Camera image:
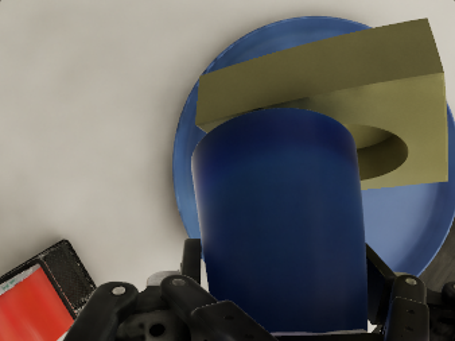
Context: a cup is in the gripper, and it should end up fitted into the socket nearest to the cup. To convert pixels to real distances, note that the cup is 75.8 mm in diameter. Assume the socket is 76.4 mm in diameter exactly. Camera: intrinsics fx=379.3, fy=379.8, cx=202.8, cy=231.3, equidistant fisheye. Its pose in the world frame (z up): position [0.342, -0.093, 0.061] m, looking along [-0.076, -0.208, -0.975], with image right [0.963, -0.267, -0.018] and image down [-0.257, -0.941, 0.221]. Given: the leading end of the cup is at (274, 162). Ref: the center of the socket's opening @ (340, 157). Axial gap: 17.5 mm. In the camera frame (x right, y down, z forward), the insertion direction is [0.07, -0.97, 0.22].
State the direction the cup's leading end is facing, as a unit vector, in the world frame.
[0.19, 0.78, -0.59]
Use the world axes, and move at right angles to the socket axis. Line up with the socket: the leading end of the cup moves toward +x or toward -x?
+x
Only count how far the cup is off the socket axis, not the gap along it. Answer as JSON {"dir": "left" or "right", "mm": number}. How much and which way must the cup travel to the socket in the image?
{"dir": "right", "mm": 32.9}
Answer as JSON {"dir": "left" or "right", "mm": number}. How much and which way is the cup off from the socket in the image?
{"dir": "left", "mm": 32.9}
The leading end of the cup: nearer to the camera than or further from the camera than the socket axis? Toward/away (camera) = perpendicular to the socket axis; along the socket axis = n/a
nearer
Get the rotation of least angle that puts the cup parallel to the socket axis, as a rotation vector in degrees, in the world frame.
[10, -6, -4]
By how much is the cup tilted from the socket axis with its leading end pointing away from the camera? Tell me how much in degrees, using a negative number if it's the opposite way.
9
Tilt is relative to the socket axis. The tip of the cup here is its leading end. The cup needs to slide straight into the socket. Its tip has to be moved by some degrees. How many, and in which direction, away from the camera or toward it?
9 degrees, toward the camera.
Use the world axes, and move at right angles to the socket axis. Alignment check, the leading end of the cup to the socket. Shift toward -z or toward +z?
-z
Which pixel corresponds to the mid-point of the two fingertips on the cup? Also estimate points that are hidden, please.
(273, 252)
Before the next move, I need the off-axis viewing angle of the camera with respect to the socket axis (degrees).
66 degrees
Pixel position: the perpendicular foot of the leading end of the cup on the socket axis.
(341, 188)
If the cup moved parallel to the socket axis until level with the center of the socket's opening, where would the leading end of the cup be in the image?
(274, 129)
